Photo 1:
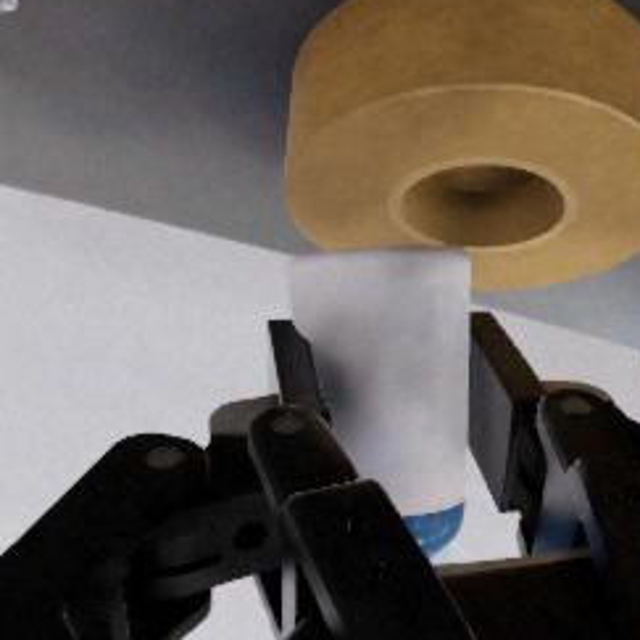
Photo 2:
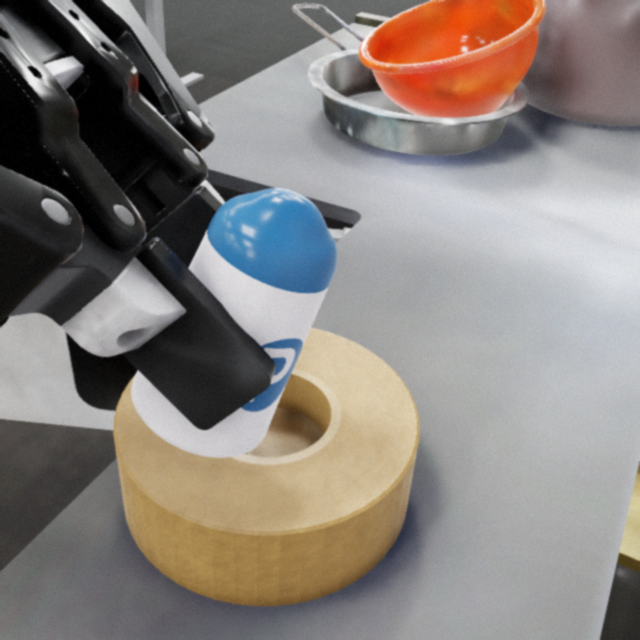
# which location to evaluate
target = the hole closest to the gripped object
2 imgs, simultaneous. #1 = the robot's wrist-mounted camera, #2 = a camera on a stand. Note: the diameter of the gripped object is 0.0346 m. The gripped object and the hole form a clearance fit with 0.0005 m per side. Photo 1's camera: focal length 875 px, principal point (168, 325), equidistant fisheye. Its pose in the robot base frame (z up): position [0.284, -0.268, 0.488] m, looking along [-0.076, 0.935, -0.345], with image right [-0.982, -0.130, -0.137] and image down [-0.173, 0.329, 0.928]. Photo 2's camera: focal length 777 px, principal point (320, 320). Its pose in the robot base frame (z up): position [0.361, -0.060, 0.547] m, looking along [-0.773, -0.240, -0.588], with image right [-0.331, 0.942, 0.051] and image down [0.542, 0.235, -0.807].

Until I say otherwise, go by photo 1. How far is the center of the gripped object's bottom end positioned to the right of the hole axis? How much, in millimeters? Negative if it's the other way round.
-21

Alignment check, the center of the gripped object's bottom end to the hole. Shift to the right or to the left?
Right

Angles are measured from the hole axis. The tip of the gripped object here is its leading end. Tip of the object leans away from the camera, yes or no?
No

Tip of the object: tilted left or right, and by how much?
Left by 5°

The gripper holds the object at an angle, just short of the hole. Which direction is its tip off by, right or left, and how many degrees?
Left, 5 degrees

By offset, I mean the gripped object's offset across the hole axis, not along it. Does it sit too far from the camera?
No.

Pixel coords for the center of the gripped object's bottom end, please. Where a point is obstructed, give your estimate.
(377, 253)

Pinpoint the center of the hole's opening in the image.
(482, 209)

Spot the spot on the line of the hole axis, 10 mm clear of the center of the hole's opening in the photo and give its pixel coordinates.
(483, 251)

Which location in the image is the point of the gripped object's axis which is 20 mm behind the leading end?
(383, 361)

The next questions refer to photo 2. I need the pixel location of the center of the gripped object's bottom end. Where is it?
(198, 411)

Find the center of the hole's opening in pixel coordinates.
(268, 411)

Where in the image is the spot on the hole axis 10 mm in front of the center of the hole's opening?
(269, 384)

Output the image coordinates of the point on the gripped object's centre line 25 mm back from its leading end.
(235, 330)

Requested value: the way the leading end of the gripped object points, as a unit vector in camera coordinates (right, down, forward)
[-0.41, 0.79, 0.45]

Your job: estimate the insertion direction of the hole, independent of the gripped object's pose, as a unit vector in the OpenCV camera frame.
[-0.05, 0.81, 0.59]

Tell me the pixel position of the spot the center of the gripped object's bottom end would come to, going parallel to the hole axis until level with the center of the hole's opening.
(201, 467)

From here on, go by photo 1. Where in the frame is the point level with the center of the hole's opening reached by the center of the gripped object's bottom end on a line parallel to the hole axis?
(380, 163)
